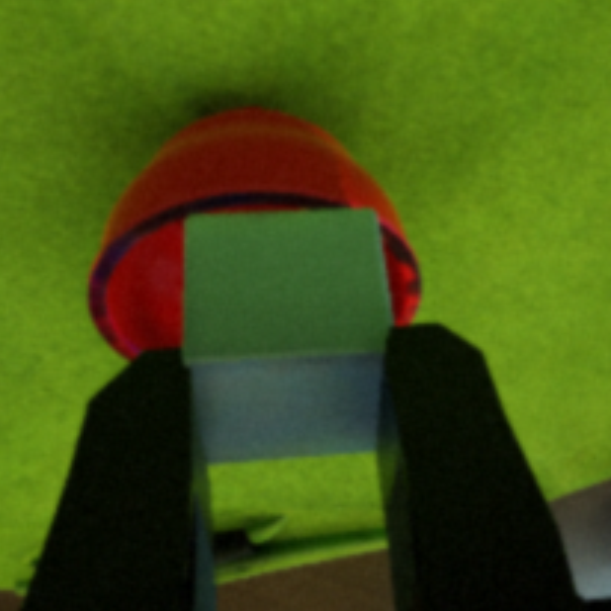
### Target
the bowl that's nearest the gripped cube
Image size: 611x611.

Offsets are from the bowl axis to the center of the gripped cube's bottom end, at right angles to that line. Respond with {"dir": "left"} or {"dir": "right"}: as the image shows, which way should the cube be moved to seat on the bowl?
{"dir": "left"}
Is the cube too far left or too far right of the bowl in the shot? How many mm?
Right, 3.6 mm
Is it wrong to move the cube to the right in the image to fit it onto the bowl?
Yes
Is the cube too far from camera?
No
